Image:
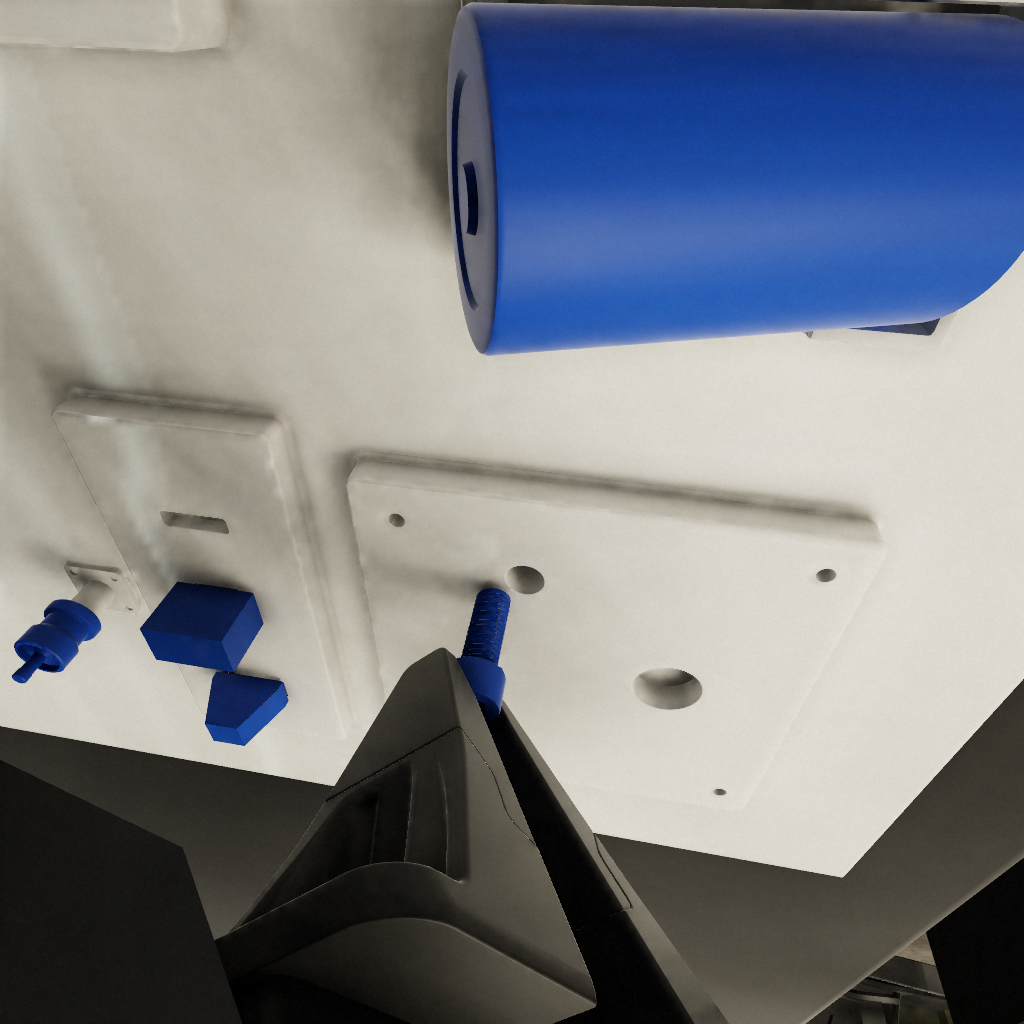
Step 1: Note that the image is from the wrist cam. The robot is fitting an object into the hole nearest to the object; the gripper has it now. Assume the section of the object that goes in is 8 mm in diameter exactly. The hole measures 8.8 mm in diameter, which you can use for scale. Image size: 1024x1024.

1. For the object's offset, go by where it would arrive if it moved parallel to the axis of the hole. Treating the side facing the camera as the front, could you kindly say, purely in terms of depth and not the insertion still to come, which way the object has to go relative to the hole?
Toward the front
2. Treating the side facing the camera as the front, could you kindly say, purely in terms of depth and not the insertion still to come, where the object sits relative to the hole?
Behind it
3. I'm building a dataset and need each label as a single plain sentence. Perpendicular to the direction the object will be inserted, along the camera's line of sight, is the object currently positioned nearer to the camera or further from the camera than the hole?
It is positioned further from the camera.
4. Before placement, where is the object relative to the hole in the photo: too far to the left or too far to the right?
It's too far to the left.
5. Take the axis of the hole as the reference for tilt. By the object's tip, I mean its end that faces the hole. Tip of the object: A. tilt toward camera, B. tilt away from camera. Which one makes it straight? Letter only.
B
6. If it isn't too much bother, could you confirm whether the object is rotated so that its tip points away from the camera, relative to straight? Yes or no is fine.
No
